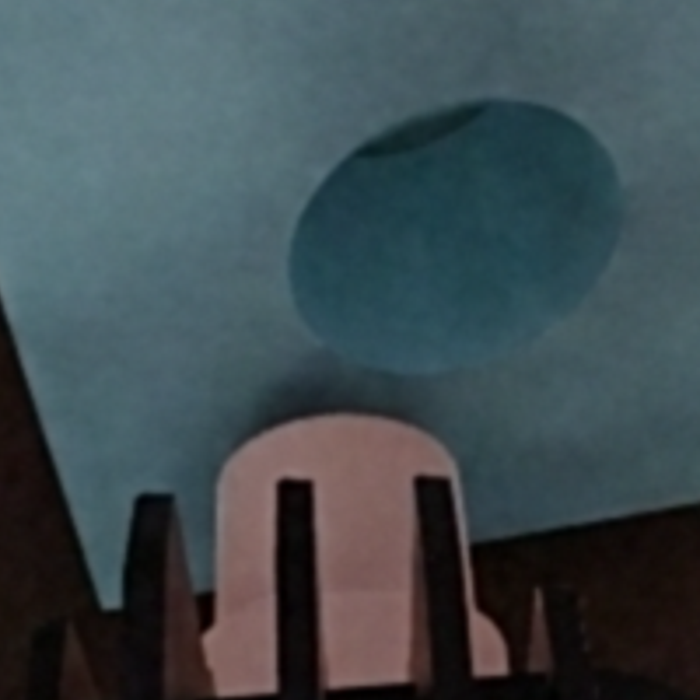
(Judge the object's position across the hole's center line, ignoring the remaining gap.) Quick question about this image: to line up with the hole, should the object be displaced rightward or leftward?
It should be displaced rightward.
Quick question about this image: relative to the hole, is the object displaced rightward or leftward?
It's displaced leftward.
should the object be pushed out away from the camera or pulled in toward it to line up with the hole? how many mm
pulled in toward the camera, 16 mm
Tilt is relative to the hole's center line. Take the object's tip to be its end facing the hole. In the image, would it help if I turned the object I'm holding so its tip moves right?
No
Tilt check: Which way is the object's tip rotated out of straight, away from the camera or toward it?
The tip is rotated 6° toward the camera.
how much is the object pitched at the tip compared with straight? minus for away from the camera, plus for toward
+6°
